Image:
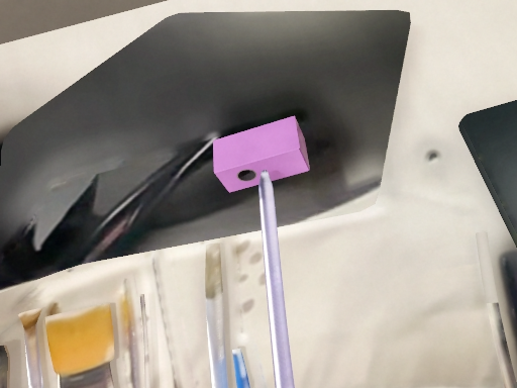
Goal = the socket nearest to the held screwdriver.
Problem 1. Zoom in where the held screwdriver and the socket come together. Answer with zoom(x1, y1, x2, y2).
zoom(200, 140, 320, 260)
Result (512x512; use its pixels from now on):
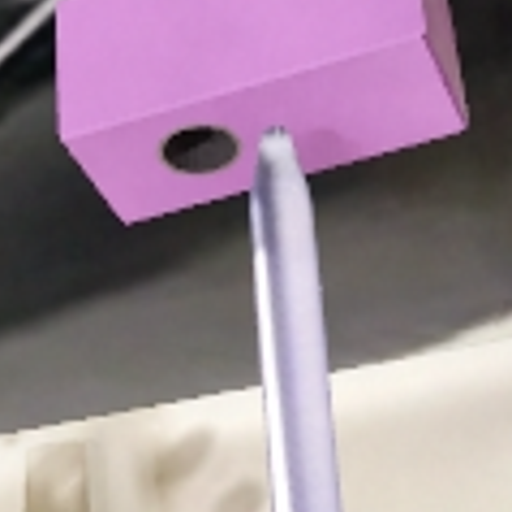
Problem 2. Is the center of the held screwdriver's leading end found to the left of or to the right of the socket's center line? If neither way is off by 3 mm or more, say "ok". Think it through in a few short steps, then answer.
Leading end at (274, 134), socket at (199, 150)
Gap along the axis ≈ 3.9 mm
Pushed straight in, it lands at (271, 98)
Its miss has a component of 75.6 px to the right
Scale that way ≈ 11.39 px/mm
Offset = 75.6 / 11.39 = 6.6 mm
=> right
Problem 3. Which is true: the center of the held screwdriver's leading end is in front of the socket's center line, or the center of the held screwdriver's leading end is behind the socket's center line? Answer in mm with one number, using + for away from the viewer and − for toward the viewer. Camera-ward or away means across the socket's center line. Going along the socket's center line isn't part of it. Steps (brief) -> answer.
Leading end at (274, 134), socket at (199, 150)
Gap along the axis ≈ 3.9 mm
Pushed straight in, it lands at (271, 98)
Its miss has a component of 45.2 px toward the viewer
Scale that way ≈ 6.98 px/mm
Offset = 45.2 / 6.98 = 6.5 mm
=> -6.5
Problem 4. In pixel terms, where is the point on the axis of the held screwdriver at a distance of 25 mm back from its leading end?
(298, 393)
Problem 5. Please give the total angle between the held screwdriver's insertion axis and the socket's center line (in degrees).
1 deg
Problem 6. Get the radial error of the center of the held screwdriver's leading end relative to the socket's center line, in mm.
9.3 mm
